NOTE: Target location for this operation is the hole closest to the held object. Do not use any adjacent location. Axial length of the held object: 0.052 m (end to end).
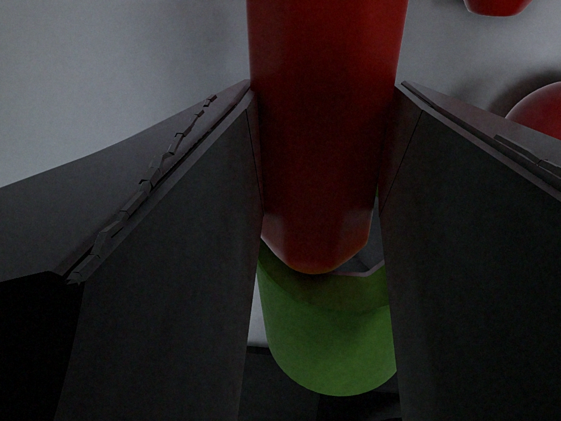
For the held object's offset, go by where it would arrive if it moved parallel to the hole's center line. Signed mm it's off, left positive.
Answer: 5.4 mm
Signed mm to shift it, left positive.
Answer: -5.4 mm
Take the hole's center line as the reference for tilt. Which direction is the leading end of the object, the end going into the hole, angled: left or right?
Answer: left
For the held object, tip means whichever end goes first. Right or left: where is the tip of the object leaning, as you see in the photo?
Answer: left
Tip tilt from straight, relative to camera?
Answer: 6° toward the camera.
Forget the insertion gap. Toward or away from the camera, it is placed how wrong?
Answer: Too much toward the camera
